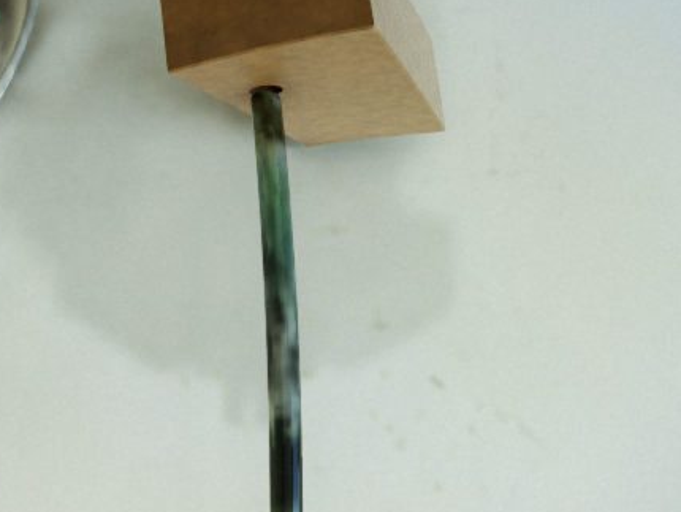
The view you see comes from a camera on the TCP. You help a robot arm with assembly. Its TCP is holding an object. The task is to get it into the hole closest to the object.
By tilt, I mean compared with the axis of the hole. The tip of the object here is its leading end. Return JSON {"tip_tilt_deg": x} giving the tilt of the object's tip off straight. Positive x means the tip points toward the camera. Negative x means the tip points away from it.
{"tip_tilt_deg": -11.8}
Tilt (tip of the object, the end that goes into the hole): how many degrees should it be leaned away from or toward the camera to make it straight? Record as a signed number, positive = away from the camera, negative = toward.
-11.8°
